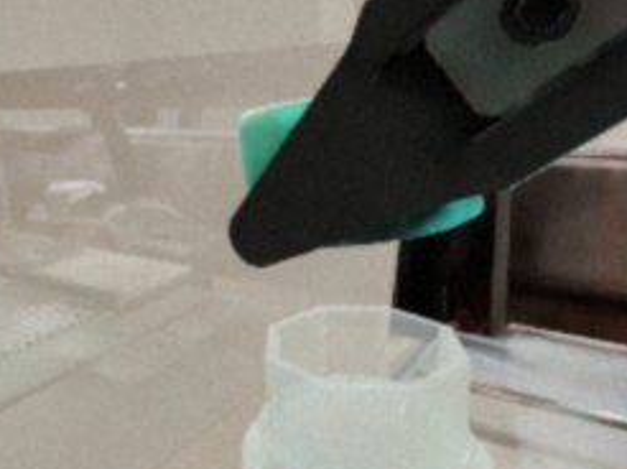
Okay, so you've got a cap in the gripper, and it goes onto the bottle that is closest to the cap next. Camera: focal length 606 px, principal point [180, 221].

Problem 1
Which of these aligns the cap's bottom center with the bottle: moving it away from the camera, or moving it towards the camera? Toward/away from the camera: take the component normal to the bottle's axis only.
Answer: towards
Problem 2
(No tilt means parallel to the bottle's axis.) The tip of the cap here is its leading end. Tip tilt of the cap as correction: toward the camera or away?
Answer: As correction, the tip should be tilted 2° away from the camera.
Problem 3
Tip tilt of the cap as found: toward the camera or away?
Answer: As found, the tip is tilted 2° toward the camera.
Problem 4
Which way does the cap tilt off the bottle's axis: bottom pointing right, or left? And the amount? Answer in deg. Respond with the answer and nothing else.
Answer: 6 deg right
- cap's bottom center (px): [361, 219]
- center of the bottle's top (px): [360, 341]
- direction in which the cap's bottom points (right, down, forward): [0.17, 0.97, 0.17]
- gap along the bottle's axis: 12.9 mm
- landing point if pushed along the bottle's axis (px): [362, 305]
